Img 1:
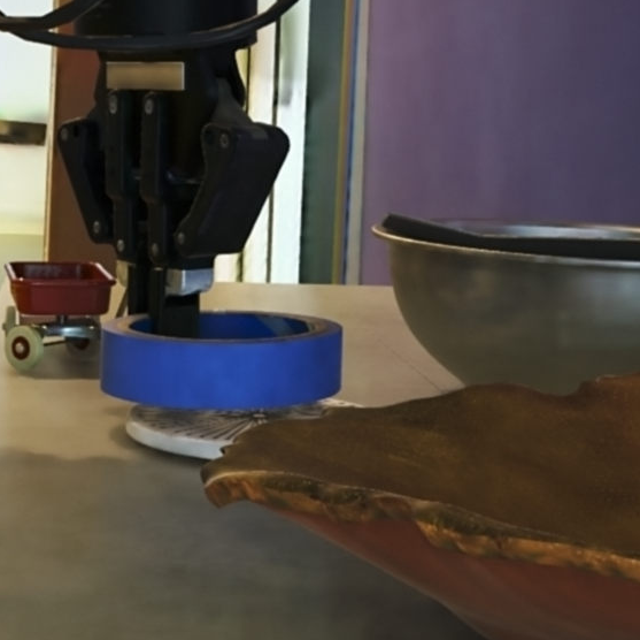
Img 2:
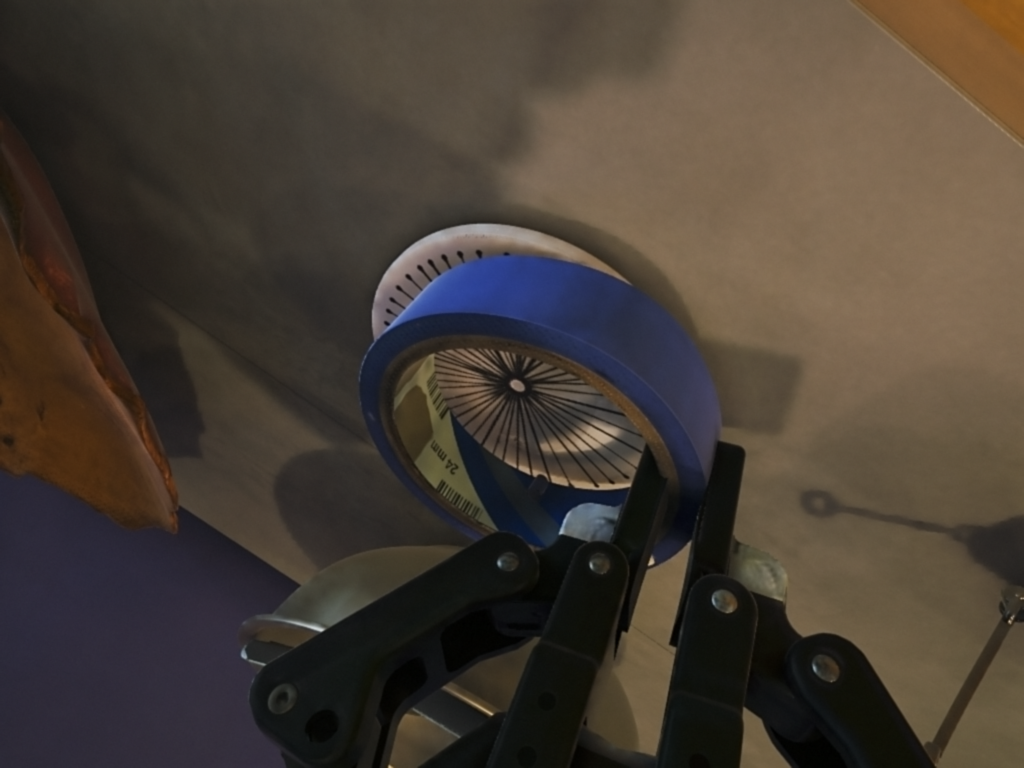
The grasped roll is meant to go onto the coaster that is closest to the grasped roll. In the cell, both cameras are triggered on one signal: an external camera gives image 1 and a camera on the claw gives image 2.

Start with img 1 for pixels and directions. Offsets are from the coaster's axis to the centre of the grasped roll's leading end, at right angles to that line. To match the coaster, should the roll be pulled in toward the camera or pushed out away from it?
Pulled in

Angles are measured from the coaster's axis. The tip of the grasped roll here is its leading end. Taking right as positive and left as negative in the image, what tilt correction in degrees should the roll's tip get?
-2°

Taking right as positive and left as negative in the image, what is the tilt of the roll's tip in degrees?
2°
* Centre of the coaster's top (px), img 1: (260, 415)
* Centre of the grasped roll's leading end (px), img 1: (221, 386)
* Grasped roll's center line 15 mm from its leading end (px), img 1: (222, 348)
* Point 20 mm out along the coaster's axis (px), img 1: (262, 365)
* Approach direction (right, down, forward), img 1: [-0.04, 1.00, 0.08]
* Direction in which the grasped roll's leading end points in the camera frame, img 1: [-0.01, 1.00, 0.08]
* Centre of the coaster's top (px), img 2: (515, 385)
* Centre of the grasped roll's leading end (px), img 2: (550, 401)
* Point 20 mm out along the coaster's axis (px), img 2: (488, 430)
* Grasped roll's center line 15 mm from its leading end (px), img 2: (531, 437)
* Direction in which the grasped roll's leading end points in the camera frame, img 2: [0.38, -0.63, 0.67]
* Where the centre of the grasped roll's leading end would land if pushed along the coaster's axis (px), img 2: (562, 379)
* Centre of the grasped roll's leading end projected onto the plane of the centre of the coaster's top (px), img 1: (220, 410)

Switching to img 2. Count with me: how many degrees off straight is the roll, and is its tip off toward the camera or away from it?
2 degrees, away from the camera.

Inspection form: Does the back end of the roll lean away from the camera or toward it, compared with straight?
The back end leans 2° toward the camera.
